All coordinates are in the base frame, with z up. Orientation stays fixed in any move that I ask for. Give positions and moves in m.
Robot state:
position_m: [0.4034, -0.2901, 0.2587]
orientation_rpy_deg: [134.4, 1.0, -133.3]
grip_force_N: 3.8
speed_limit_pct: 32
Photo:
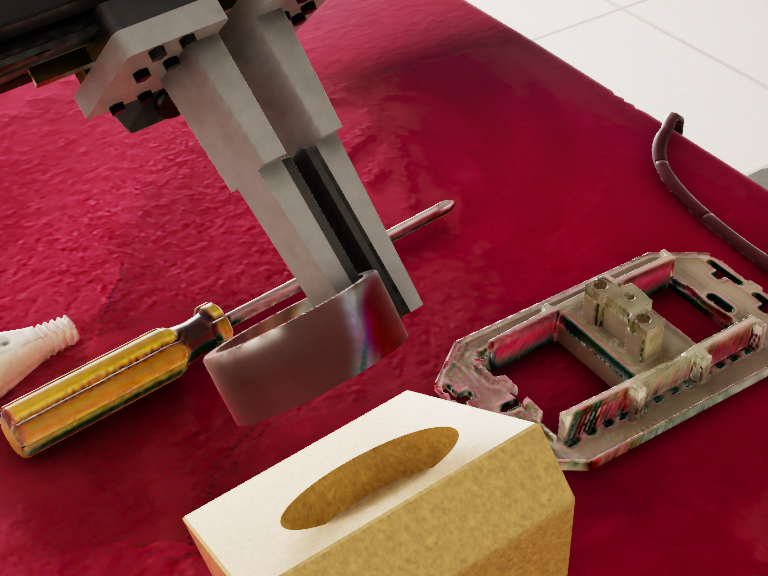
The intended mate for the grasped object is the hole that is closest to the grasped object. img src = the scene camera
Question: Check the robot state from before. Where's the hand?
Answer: [0.4034, -0.2901, 0.2587]
